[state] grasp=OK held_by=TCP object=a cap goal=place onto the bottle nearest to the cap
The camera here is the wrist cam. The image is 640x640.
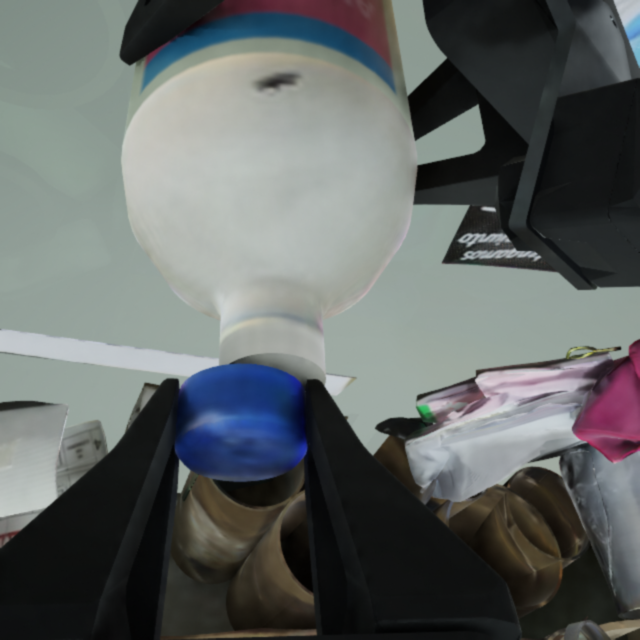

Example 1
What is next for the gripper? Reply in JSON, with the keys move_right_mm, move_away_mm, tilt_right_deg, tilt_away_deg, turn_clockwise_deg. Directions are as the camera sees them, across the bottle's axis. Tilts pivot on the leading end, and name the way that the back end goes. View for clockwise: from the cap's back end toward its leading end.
{"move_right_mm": 6.6, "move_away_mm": -2.9, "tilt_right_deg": 0, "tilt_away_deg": 0, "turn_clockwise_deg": 0}
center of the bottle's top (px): (272, 381)
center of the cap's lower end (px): (242, 396)
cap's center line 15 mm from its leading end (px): (241, 457)
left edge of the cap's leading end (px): (179, 396)
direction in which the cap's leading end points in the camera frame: [-0.04, -0.82, 0.57]
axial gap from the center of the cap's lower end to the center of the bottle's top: 2.1 mm
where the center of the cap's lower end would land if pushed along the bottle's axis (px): (242, 388)
